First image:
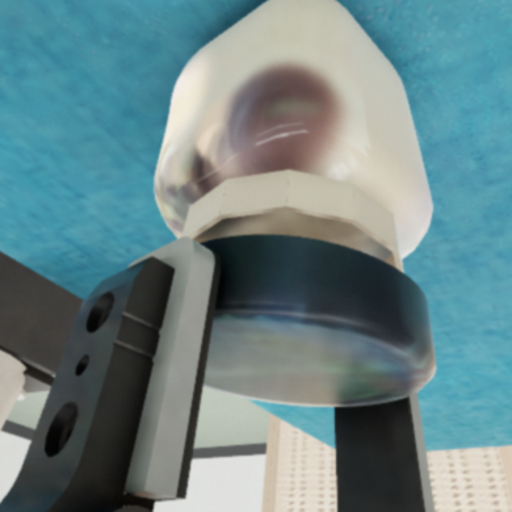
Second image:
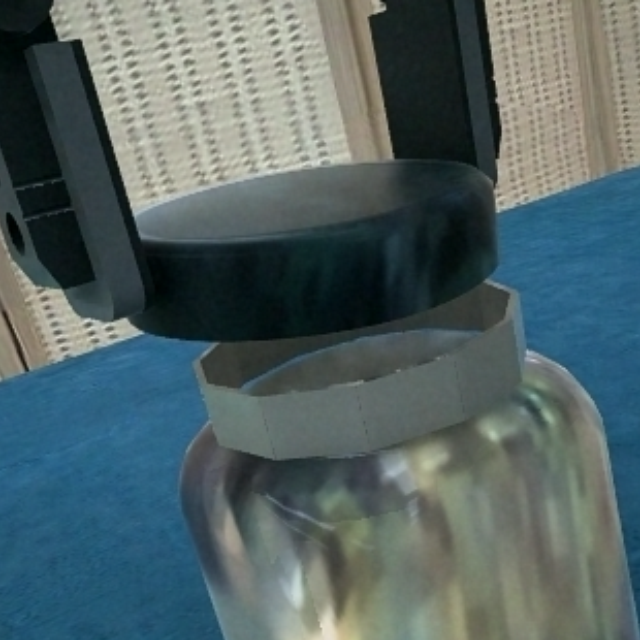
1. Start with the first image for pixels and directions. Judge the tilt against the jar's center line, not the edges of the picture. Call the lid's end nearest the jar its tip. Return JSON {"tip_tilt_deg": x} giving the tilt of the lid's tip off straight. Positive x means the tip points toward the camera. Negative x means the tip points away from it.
{"tip_tilt_deg": 4}

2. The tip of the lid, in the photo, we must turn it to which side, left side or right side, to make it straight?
left

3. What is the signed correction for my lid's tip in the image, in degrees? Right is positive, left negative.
-3°

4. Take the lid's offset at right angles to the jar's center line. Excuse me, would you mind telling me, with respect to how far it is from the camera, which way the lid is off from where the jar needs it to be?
Too near the camera

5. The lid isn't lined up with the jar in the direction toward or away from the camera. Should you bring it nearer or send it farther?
Farther

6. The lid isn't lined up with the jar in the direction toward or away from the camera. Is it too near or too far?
Too near
